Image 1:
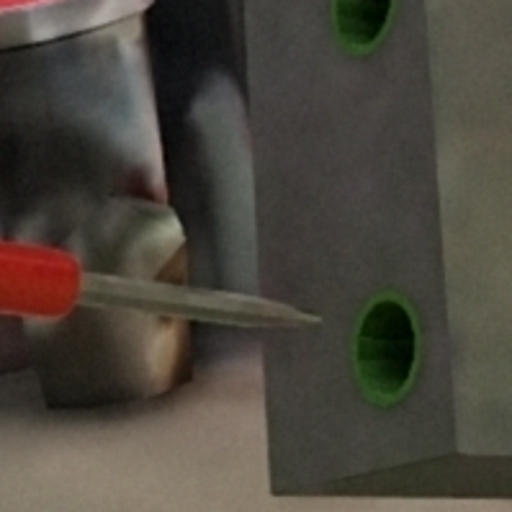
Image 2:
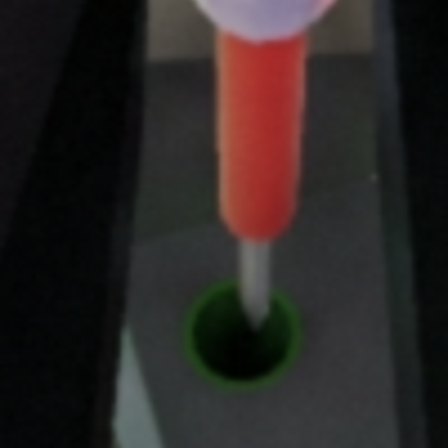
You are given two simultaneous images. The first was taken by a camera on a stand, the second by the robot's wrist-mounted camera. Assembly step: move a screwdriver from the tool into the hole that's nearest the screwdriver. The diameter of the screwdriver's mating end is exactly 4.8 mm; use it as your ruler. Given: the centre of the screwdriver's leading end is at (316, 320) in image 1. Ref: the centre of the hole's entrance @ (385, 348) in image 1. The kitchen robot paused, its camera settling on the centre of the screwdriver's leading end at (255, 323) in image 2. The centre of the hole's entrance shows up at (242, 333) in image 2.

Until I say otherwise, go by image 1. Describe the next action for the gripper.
Swing the screwdriver's tail end 3 degrees down in the image, pivoting on its leading end. Move the screwdriver 1.7 mm down in the image. Then push it straight in.
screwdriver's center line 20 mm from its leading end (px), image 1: (88, 289)
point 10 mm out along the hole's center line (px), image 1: (276, 341)
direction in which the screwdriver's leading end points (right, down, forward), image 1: [0.77, 0.15, 0.62]
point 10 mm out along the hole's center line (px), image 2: (246, 278)
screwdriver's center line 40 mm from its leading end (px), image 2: (260, 90)
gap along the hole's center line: 6.1 mm
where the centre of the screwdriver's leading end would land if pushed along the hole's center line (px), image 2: (252, 355)
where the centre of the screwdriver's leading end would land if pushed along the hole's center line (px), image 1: (382, 324)
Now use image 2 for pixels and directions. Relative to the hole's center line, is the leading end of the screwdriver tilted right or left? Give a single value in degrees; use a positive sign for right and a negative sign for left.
+1
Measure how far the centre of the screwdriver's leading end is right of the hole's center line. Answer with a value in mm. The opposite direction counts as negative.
+0.8
